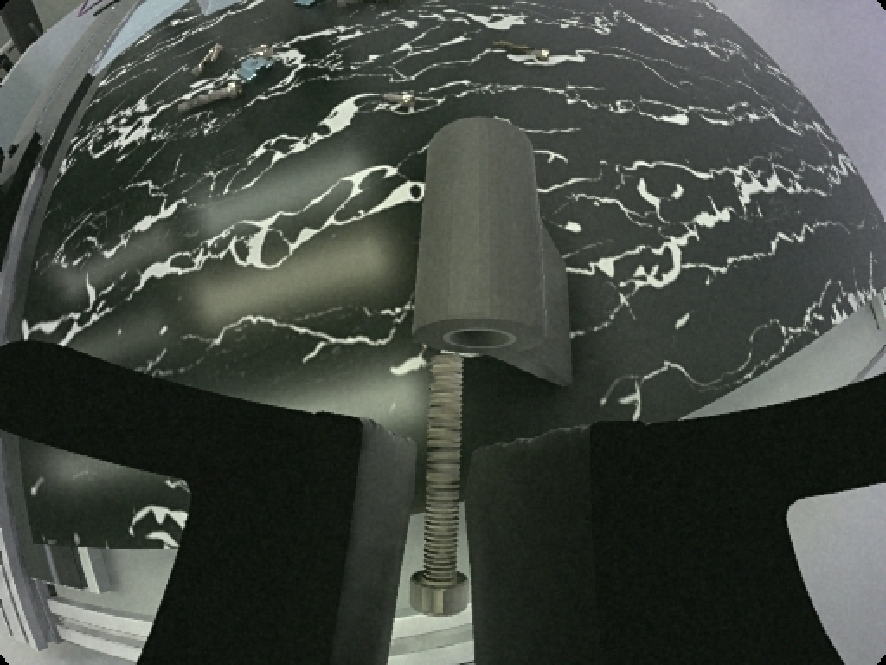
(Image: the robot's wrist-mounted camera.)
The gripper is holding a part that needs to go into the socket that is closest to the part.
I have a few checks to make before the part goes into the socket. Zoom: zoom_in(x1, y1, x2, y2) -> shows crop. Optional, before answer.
zoom_in(330, 280, 580, 530)
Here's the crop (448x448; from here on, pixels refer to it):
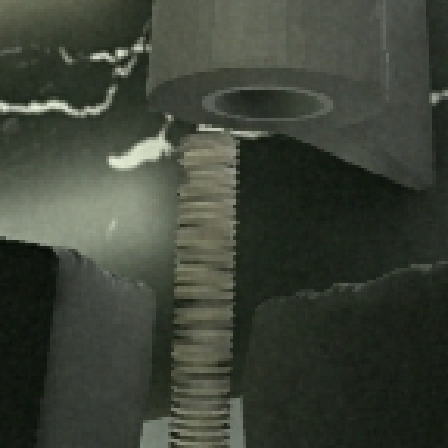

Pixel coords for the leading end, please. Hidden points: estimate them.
[209, 135]

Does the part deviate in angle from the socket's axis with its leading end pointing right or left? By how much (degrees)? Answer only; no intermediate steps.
left, 1 deg

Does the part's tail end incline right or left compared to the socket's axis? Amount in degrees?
right, 1 deg

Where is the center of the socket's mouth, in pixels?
[267, 105]

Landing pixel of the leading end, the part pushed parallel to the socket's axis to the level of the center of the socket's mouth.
[210, 97]

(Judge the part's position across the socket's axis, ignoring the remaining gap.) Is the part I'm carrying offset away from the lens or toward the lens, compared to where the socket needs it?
It's offset toward the lens.

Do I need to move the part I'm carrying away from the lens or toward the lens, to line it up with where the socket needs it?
I need to move it away from the lens.

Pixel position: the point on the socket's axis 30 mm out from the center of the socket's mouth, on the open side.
[257, 394]

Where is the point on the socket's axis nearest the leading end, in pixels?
[266, 143]

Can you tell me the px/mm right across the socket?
9.4

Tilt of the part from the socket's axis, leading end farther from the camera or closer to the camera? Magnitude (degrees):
farther, 2 deg
